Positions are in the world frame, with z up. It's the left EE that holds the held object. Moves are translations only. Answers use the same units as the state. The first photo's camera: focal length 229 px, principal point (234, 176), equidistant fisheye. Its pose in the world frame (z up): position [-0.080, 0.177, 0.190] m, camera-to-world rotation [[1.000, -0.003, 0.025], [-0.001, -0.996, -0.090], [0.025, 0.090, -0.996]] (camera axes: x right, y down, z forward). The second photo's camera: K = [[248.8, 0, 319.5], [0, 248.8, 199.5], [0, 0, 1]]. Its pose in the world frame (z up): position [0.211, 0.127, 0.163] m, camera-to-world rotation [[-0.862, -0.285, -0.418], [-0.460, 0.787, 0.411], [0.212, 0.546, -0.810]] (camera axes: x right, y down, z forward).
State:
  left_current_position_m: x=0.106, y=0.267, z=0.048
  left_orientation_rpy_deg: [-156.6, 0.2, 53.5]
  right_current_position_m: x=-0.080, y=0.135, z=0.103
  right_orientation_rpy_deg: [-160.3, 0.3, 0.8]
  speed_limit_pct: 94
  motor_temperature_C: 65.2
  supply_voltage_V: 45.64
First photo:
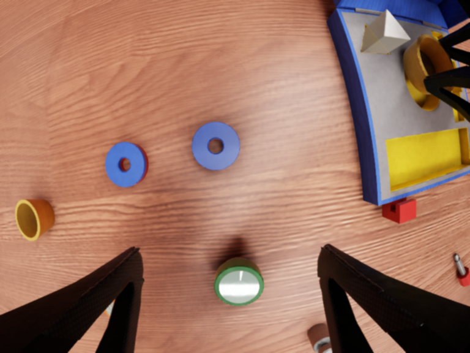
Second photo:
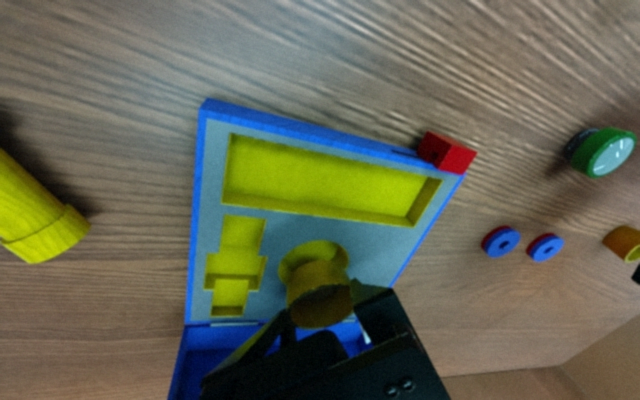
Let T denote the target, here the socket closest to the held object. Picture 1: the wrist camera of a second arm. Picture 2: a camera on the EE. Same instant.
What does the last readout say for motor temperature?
65.2 C
